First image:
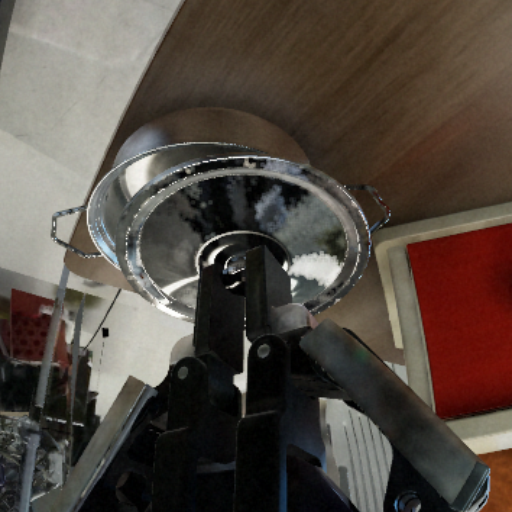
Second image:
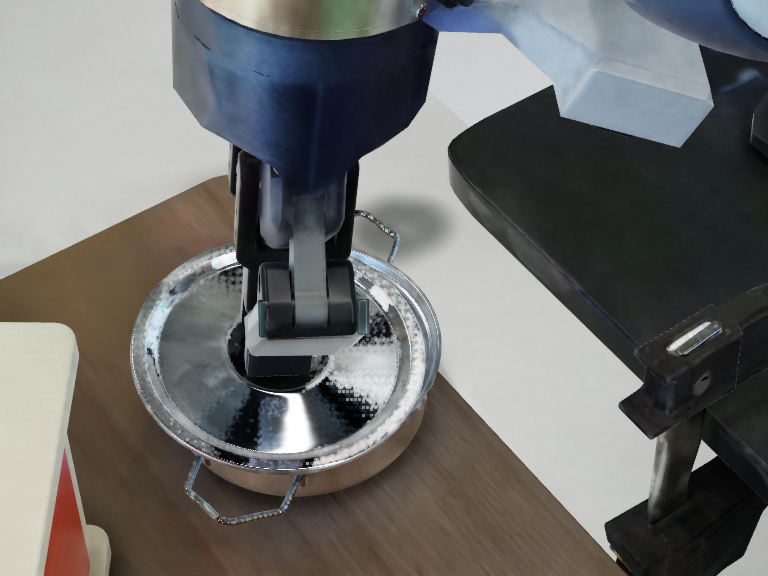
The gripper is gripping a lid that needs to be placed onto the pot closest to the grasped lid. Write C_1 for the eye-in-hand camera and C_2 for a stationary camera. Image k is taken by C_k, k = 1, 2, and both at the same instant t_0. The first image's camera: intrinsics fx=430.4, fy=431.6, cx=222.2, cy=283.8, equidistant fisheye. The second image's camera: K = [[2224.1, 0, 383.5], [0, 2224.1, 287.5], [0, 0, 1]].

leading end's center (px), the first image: (242, 257)
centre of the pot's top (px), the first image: (209, 237)
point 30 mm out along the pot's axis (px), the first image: (204, 303)
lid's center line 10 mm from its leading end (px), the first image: (242, 277)
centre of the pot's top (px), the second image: (296, 345)
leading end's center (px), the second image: (278, 355)
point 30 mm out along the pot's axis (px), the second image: (291, 285)
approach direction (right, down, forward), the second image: [0.03, 0.68, 0.74]
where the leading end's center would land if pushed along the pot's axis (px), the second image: (280, 374)
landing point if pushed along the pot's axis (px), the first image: (243, 236)

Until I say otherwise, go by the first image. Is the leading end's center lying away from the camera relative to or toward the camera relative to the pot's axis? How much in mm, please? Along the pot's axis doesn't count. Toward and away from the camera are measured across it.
toward, 1.3 mm

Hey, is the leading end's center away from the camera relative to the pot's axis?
no

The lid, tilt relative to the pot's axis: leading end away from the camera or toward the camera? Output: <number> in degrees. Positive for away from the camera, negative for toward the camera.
7

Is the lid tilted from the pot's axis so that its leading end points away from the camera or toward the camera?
away
